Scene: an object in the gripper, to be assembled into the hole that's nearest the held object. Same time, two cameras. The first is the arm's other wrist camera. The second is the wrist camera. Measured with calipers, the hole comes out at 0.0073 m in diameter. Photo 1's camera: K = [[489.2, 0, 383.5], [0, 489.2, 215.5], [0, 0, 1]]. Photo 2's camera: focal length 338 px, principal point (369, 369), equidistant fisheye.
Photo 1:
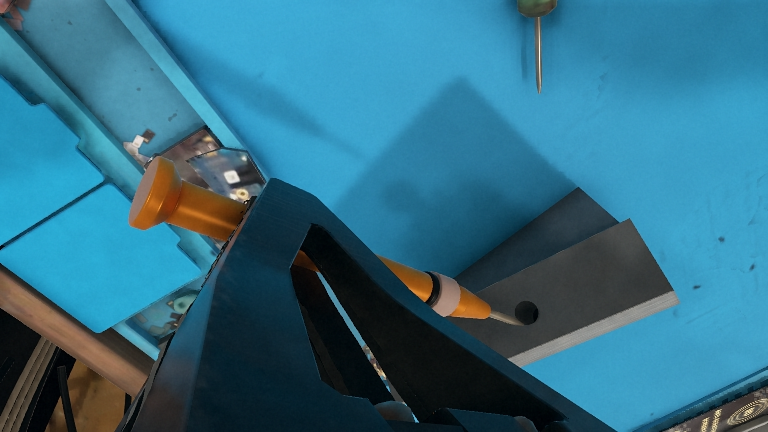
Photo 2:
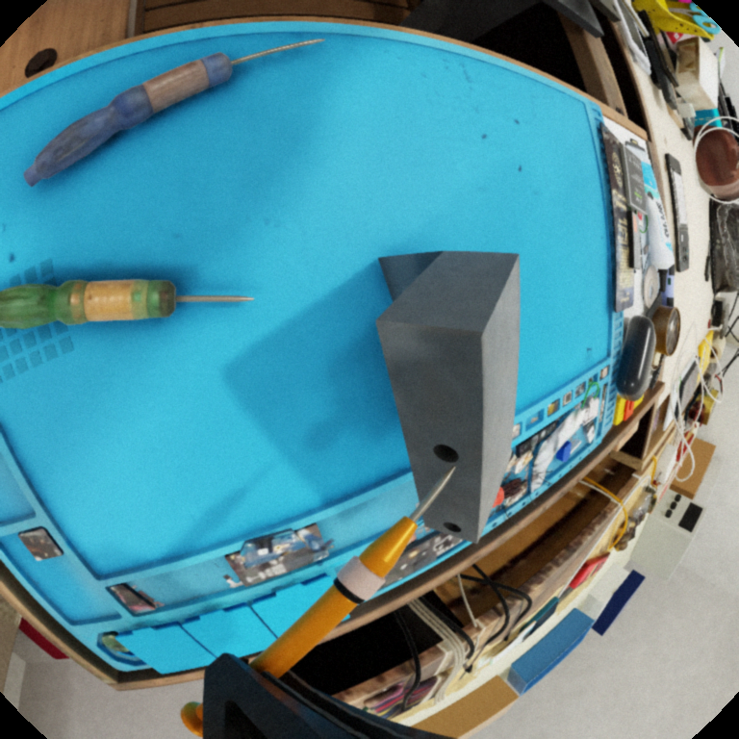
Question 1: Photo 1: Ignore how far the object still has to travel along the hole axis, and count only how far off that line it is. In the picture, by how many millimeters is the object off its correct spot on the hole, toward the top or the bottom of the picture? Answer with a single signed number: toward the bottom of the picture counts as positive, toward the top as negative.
+4 mm
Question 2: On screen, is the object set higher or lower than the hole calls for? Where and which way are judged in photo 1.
lower
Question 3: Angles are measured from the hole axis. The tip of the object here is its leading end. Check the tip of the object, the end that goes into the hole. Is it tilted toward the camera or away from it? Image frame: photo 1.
Toward the camera
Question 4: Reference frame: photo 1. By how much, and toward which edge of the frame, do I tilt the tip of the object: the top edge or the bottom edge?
6° toward the top edge
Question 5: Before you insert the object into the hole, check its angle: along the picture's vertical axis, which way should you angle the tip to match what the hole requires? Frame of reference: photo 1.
Up
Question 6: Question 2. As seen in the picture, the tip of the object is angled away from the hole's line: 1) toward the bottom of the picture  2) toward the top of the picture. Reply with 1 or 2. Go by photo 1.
1
